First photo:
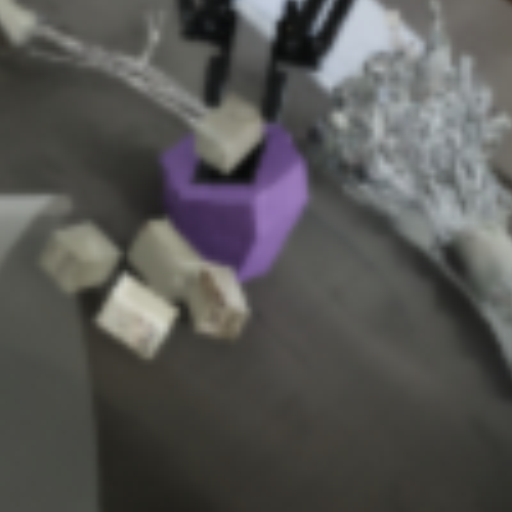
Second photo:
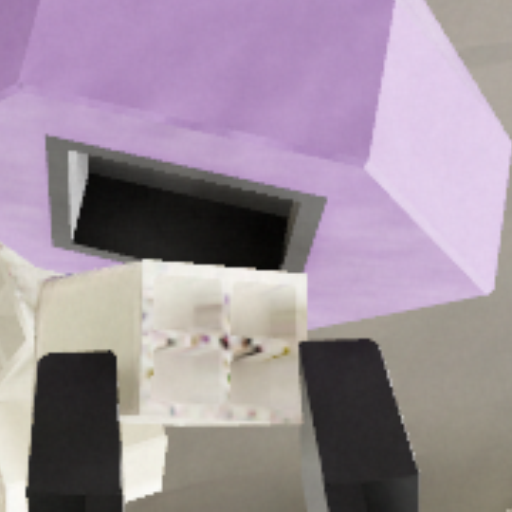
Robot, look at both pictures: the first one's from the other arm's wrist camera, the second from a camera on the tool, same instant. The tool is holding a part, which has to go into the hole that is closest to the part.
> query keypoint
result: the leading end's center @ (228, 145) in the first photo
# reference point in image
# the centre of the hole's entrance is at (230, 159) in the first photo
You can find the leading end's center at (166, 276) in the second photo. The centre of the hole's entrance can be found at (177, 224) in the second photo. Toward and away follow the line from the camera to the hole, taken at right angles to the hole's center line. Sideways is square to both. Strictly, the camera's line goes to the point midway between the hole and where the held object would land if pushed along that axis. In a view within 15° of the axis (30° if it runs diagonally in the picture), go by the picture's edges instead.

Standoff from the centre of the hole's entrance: 5.6 mm
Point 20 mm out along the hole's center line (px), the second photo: (135, 423)
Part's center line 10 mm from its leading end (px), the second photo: (164, 381)
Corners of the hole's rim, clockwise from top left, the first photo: (212, 137), (263, 138), (248, 181), (196, 180)

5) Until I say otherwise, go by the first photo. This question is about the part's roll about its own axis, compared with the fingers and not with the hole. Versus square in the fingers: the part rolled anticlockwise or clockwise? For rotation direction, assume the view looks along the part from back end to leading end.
Clockwise
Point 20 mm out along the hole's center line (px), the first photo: (223, 114)

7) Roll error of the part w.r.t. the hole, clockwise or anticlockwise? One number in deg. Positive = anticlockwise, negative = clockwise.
-27
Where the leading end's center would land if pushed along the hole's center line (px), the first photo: (230, 158)
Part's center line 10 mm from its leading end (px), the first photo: (228, 126)
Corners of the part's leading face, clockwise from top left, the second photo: (36, 278), (143, 259), (306, 274), (186, 290)
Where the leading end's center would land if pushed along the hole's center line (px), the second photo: (178, 222)

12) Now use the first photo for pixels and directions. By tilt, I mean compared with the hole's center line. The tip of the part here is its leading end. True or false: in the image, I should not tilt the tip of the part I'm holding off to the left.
True

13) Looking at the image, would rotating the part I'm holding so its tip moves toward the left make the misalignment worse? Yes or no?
Yes

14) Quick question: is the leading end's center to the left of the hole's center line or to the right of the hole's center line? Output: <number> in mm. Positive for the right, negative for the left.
0.2

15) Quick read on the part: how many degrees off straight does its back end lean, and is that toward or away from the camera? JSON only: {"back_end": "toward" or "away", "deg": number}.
{"back_end": "toward", "deg": 14}

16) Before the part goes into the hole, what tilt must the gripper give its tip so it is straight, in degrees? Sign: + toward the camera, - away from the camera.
+14°
